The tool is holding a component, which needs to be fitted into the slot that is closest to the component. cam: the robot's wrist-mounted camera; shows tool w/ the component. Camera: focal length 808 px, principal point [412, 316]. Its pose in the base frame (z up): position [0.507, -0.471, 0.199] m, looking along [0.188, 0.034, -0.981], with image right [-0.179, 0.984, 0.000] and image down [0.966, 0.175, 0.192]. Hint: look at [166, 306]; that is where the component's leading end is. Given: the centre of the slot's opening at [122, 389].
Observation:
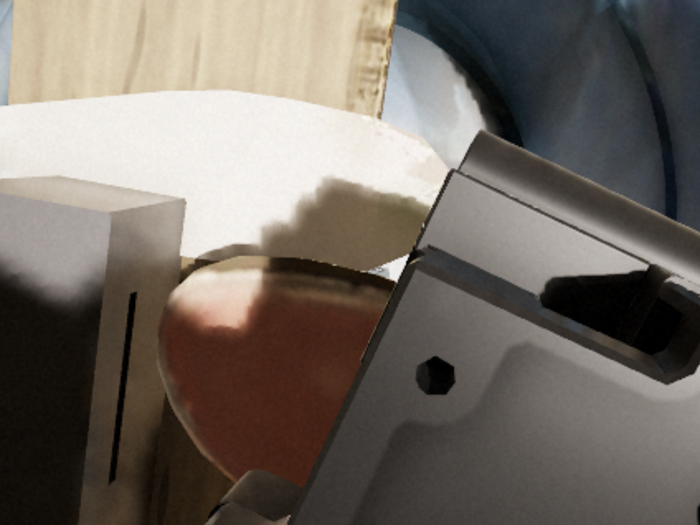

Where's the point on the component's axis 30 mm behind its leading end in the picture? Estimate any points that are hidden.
[295, 381]
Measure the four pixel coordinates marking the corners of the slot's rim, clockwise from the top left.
[130, 293], [137, 290], [115, 478], [108, 486]
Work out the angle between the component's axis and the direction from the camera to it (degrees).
67.8 degrees
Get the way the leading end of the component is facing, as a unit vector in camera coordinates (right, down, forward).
[-0.87, -0.49, 0.13]
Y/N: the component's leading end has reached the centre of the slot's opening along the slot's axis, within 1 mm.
No
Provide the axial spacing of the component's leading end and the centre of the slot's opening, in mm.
15 mm
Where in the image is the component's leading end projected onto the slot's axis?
[185, 400]
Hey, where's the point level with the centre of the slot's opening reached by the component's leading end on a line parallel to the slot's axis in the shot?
[90, 293]
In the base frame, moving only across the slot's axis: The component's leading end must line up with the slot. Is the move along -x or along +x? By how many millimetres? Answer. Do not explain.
+x, 28 mm
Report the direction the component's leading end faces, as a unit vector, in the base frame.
[-0.29, -0.93, -0.22]
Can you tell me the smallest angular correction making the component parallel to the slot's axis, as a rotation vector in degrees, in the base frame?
[-13, 0, 17]
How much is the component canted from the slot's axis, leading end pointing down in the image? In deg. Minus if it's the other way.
-19.9
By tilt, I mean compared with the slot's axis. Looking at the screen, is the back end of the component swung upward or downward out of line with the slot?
downward
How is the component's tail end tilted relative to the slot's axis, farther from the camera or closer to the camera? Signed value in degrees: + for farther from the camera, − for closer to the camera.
-7.6
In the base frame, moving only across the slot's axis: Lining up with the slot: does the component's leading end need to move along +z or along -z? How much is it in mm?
-z, 27 mm
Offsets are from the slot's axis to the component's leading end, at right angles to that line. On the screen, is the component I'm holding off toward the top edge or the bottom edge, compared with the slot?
top
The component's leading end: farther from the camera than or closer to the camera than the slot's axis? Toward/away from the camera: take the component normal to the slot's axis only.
Closer
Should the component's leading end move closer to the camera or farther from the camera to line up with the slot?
Farther
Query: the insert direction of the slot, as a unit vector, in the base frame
[0.00, -1.00, 0.00]
